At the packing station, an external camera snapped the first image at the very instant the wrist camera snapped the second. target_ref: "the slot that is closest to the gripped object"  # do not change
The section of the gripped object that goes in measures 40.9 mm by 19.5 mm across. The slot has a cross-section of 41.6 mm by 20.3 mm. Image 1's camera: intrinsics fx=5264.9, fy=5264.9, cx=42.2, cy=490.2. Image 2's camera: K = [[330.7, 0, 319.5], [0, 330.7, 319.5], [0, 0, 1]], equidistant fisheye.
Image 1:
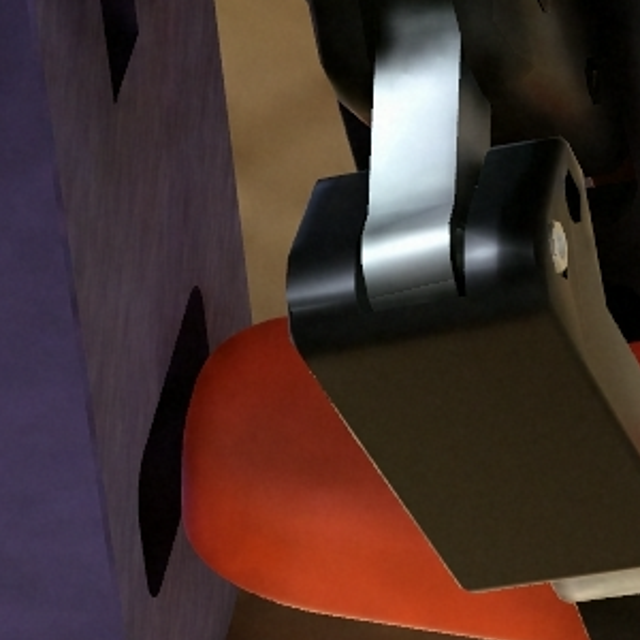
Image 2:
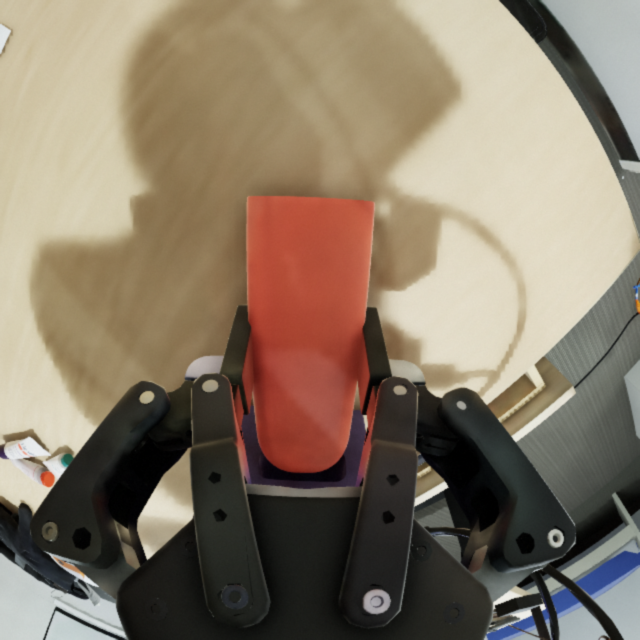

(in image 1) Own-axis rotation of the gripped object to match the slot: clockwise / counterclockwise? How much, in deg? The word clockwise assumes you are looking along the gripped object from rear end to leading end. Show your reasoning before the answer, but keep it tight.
Across its leading end, its midline runs from (187, 491) to (189, 389)
Matched to the slot, that would run from (186, 493) to (189, 387)
So it's rolled about 2° counterclockwise
=> clockwise, 2°

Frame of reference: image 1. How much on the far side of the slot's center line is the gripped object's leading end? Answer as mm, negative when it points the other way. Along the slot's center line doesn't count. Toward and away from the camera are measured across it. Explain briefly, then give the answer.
Image 1: leading end at (188, 440), slot at (175, 439)
Image 2: leading end at (302, 462), slot at (302, 464)
Let g be the gap along the axis, d the offset away from image 1's camera, and s the offset downward in image 1
s ≈ 0.1 mm
In image 1 it looks 1.5 mm out along the axis: 0.98 g + 0.21 d = 1.5
In image 2 it looks 0.3 mm across the axis (right is positive): -0.76 d + 0.64 s = 0.3
Solving: g = 1.6 mm, d = -0.3 mm
=> -0.3

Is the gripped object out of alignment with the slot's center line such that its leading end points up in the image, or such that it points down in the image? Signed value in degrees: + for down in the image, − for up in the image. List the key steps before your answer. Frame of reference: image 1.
Leading end at (188, 440)
10 mm back along its center line: (271, 451)
If it were straight, that would be at (271, 443)
The difference has a component of 7.7 px down in the image
At about 8.46 px/mm, that's 7.7 / 8.46 = 0.9 mm
Its rear end leans asin(0.9 / 10) = 5° that way, so its leading end points up in the image
=> -5

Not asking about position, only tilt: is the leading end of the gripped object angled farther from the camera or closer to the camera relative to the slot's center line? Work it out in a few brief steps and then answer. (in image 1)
If it were straight, the gripped object would be seen about 78° from end-on
It's seen about 83° from end-on
Its rear end leans 83 - 78 = 5° farther from the camera, so its leading end points closer to the camera
=> closer
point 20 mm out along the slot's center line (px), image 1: (341, 445)
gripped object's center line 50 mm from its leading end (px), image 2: (305, 369)
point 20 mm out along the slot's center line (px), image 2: (303, 435)
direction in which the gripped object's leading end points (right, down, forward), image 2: [-0.05, 0.95, 0.32]
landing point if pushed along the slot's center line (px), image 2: (302, 464)
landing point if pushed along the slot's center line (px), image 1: (175, 440)

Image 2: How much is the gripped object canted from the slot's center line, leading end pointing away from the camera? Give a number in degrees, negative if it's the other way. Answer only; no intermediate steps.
-7

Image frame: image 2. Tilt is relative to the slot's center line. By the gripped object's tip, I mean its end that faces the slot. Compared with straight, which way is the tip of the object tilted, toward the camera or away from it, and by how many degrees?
Toward the camera, 7°
